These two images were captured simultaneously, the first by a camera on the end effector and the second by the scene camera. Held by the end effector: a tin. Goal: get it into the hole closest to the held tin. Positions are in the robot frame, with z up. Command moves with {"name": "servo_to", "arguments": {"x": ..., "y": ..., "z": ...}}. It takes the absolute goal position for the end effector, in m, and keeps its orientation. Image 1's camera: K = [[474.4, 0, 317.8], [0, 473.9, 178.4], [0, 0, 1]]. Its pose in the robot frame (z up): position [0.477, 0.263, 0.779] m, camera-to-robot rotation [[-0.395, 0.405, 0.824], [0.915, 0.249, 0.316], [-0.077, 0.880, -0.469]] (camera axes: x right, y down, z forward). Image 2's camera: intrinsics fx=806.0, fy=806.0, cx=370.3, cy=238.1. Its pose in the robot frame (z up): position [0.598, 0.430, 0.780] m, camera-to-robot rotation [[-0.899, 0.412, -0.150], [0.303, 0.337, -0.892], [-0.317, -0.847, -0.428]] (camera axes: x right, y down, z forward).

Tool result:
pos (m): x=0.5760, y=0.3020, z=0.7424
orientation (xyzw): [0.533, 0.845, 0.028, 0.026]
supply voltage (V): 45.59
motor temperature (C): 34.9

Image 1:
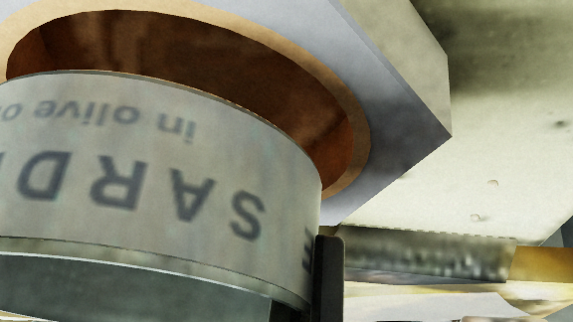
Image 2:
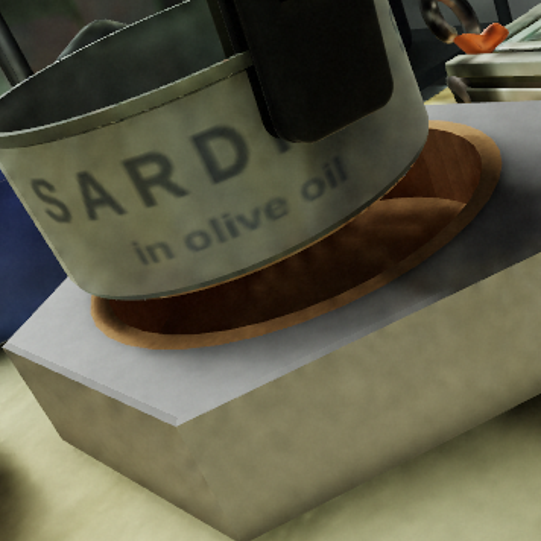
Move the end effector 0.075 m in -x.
{"name": "servo_to", "arguments": {"x": 0.5010, "y": 0.3020, "z": 0.7424}}
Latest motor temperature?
34.9 C
